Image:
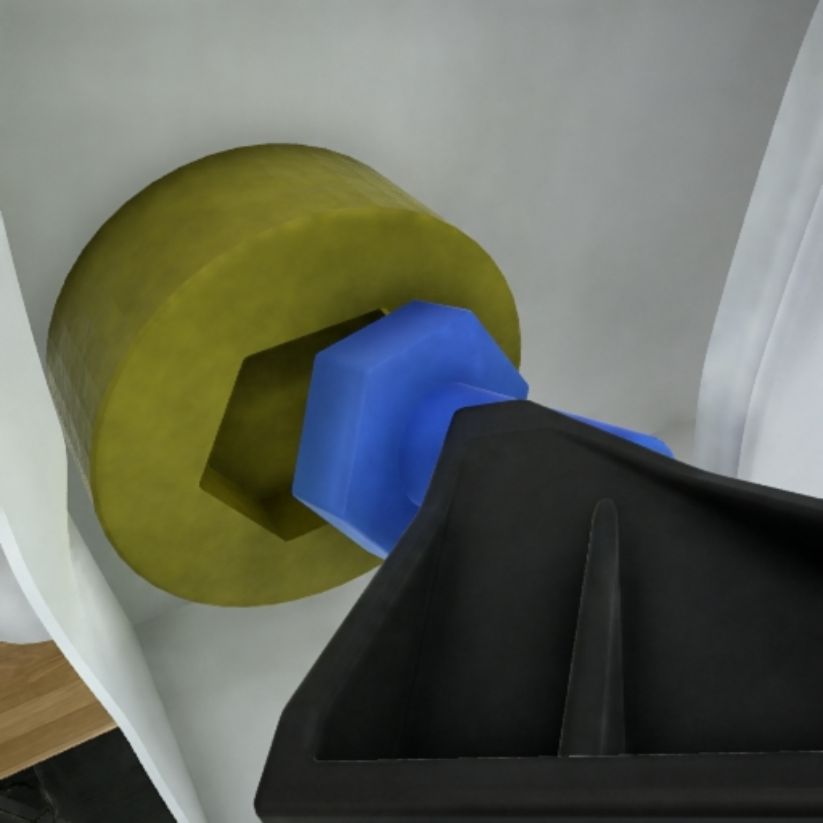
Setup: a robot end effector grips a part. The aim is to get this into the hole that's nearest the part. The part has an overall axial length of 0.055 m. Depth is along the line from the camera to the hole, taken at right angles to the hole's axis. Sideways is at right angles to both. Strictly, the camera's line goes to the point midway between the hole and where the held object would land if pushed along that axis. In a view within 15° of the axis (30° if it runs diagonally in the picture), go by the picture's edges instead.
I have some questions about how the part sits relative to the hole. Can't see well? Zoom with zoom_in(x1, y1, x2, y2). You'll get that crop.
zoom_in(100, 150, 600, 650)
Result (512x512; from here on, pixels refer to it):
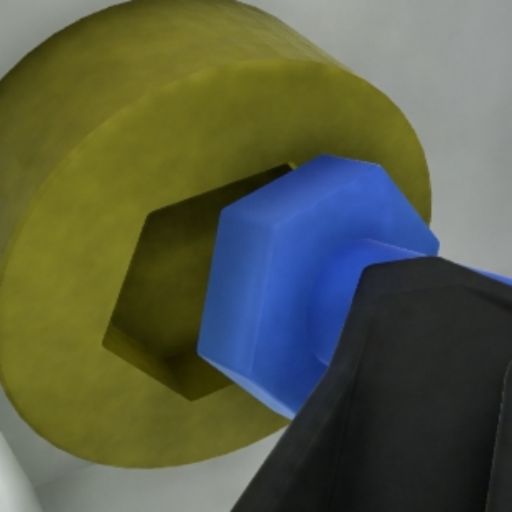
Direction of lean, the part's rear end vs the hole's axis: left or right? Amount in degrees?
20° right
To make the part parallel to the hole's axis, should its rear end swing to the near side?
no
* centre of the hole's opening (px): [238, 289]
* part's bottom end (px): [297, 284]
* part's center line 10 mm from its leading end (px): [335, 297]
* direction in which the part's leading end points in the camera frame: [-0.69, -0.22, 0.69]
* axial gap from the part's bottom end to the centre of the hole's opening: 8.2 mm
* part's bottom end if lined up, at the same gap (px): [258, 313]
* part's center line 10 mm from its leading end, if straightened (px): [325, 315]
